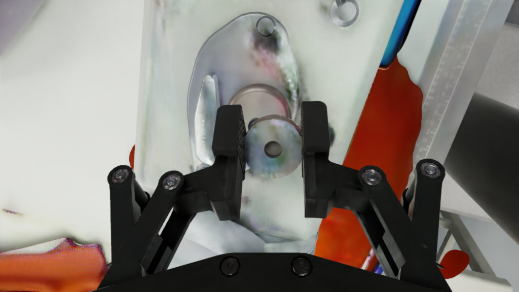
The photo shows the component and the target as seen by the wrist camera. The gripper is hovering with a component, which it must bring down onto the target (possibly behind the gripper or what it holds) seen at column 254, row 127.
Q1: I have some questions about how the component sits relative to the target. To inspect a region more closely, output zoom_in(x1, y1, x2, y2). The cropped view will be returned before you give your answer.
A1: zoom_in(230, 80, 330, 180)
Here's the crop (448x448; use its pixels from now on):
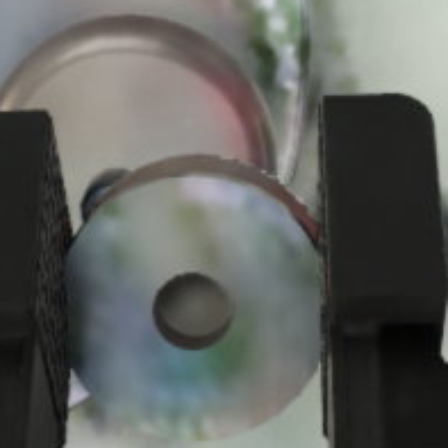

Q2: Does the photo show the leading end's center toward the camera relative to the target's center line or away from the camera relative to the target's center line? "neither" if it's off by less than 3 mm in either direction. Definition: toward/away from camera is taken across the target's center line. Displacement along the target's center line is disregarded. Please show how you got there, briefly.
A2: Leading end at (198, 283), target at (110, 212)
Gap along the axis ≈ 8.2 mm
Pushed straight on, it lands at (203, 251)
Its miss has a component of 16.5 px away from the camera
Scale that way ≈ 11.1 px/mm
Offset = 16.5 / 11.1 = 1.5 mm
Answer: neither

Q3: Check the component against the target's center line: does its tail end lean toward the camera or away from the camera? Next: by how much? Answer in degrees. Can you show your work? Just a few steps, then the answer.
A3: If it were straight, the component would be seen about 20° from end-on
It's seen about 16° from end-on
Its tail end leans 20 - 16 = 4° toward the camera, so its leading end points away from the camera
Answer: Toward, 4°

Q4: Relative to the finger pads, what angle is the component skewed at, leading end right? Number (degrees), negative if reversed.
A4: 1
